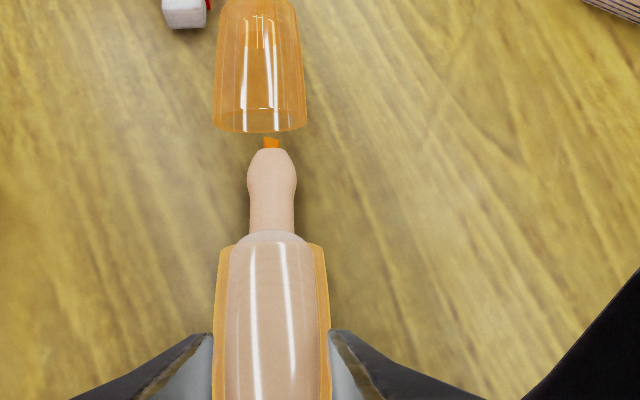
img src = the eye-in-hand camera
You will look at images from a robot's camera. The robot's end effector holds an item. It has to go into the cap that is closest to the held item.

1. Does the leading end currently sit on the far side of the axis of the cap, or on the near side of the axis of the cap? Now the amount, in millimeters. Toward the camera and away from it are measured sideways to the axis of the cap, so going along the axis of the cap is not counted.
4.0 mm to the far side
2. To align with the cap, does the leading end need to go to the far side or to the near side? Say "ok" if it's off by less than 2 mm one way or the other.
near side
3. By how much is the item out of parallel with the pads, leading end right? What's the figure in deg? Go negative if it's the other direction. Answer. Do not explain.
1
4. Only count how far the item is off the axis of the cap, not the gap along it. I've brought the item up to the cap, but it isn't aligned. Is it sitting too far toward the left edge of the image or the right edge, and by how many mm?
The right edge, 3.0 mm
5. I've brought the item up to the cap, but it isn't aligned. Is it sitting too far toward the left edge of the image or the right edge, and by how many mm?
The right edge, 3.0 mm
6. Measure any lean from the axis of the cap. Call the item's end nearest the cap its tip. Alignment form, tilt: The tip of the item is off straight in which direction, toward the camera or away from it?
The tip is off straight by 10° away from the camera.
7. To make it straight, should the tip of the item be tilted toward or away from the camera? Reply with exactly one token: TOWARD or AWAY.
TOWARD
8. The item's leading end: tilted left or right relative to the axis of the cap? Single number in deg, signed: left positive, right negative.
-1
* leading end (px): (271, 137)
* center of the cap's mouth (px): (259, 121)
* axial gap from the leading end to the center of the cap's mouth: 2.8 mm
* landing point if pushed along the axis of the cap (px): (271, 127)
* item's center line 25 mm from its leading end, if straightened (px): (273, 226)
